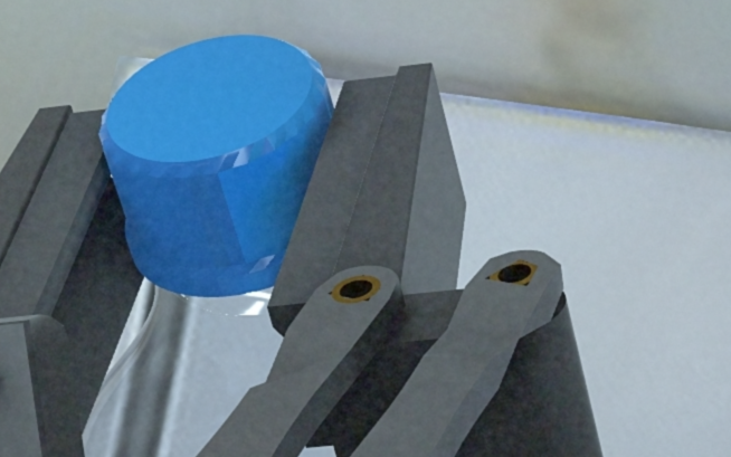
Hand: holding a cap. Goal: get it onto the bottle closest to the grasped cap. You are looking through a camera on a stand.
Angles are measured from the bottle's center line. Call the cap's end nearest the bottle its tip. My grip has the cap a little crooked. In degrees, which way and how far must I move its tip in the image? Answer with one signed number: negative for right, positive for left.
15°
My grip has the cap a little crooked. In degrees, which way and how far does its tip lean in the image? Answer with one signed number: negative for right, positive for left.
-15°
